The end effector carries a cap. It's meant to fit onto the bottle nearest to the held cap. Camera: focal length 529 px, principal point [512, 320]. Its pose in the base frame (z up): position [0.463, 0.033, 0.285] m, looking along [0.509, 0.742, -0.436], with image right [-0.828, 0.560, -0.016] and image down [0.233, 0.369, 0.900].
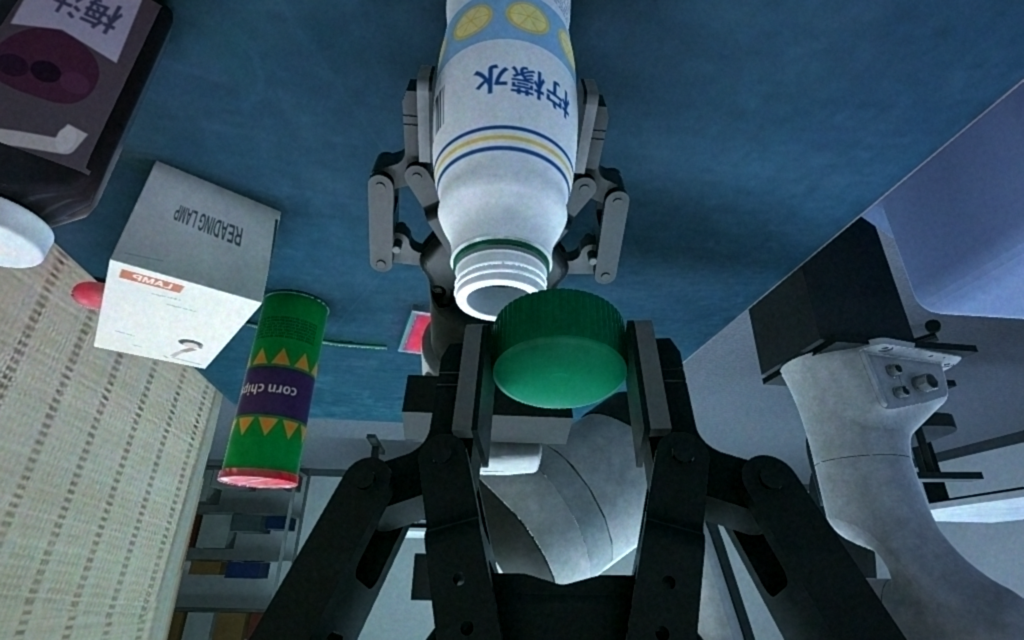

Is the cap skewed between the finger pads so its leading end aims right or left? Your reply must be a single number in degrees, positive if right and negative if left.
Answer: 0
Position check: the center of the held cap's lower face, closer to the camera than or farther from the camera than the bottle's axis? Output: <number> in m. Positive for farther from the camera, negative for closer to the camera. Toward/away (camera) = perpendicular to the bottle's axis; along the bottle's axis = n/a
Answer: -0.0236
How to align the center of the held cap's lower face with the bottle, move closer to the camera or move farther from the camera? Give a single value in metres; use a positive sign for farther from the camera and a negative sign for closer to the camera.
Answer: 0.0236
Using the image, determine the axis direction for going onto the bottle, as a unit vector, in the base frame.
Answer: [0.00, 0.00, -1.00]
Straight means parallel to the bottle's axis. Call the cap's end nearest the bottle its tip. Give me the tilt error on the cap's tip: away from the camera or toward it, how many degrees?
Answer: Away from the camera, 13°
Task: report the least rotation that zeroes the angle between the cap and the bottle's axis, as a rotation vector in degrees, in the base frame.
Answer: [-11, 6, 0]
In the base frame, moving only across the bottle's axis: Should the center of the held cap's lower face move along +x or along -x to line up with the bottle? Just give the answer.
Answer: +x
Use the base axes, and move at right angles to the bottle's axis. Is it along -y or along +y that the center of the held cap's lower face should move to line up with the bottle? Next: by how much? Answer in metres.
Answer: +y, 0.0090 m
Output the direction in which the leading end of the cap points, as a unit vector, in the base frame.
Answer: [0.11, 0.19, -0.97]
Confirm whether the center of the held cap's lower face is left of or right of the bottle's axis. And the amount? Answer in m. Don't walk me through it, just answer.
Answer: Right, 0.0201 m
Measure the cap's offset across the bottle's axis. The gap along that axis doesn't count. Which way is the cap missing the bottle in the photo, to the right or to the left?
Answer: It's missing it to the right.
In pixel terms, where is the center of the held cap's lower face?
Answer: [558, 332]
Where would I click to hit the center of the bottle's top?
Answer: [500, 302]
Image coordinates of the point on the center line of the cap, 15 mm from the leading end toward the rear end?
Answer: [559, 371]
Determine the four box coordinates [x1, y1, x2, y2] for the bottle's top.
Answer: [454, 279, 545, 321]
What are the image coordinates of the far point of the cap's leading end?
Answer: [555, 368]
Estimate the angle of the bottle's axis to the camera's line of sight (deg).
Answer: 62°
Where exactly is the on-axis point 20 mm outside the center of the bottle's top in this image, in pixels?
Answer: [499, 350]
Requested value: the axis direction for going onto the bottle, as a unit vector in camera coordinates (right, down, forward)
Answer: [0.02, -0.90, 0.44]
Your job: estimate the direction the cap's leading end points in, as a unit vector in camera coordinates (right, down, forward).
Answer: [0.03, -0.78, 0.63]
